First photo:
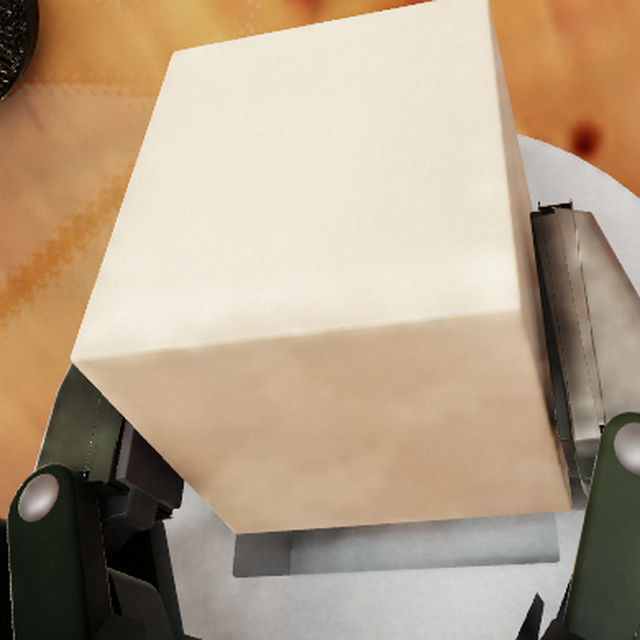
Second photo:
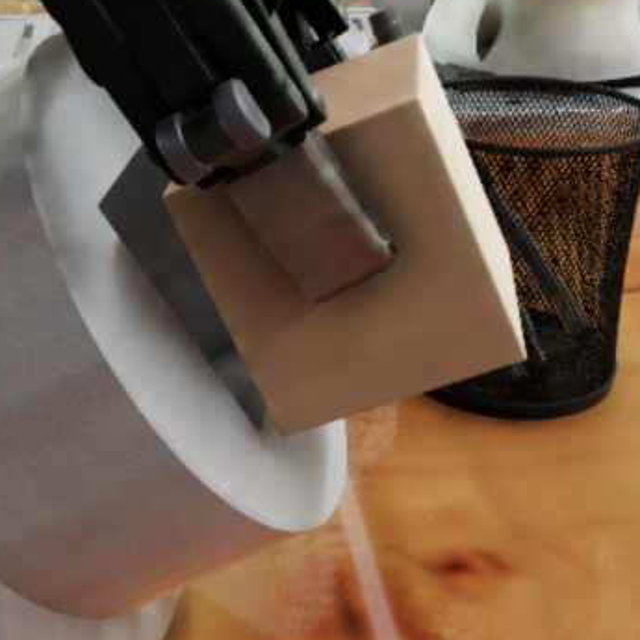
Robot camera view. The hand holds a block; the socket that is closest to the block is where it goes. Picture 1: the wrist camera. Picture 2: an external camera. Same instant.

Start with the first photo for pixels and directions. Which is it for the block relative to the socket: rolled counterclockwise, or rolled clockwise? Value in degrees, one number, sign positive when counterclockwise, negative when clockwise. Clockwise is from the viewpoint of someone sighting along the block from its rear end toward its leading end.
0

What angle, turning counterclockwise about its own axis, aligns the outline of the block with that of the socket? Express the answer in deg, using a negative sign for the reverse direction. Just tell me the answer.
0

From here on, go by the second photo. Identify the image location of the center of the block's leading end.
[240, 268]

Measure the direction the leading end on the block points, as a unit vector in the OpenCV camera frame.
[-0.91, 0.34, 0.25]

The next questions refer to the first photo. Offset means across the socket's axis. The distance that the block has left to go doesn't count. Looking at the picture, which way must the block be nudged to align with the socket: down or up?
Down

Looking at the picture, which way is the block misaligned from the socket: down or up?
Up

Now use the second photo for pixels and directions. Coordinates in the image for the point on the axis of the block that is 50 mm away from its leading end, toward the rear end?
[435, 197]

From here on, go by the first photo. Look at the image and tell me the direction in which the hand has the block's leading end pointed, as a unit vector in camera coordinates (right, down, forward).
[0.25, 0.71, 0.66]

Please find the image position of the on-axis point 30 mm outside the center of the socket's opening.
[348, 328]

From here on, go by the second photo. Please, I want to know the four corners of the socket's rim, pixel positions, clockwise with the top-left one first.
[156, 123], [289, 318], [260, 435], [96, 206]

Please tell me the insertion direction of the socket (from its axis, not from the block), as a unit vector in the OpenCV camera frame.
[-0.83, 0.46, 0.30]

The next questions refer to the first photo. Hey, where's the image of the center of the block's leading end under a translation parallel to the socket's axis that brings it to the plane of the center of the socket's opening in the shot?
[410, 373]

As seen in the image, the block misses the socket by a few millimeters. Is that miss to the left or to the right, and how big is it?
To the right, 4.6 mm

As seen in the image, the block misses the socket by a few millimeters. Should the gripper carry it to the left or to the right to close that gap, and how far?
To the left, 4.6 mm

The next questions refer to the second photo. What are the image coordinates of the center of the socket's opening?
[204, 268]

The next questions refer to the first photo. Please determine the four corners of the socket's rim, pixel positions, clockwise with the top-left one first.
[262, 261], [520, 229], [560, 562], [231, 578]

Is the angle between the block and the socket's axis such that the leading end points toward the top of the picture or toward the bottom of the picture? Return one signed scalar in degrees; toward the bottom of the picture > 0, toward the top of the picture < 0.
9

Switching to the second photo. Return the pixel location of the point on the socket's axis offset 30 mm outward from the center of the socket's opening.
[307, 212]

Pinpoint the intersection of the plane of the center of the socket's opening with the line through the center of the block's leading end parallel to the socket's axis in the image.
[208, 286]

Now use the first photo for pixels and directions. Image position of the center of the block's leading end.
[399, 354]

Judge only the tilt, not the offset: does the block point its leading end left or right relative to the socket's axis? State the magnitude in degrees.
Right, 1°

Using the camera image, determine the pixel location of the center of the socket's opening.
[388, 389]

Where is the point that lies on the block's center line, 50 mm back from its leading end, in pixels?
[323, 186]

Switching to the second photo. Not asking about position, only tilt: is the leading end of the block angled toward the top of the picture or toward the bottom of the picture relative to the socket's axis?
Up

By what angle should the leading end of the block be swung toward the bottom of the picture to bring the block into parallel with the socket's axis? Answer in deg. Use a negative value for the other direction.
8
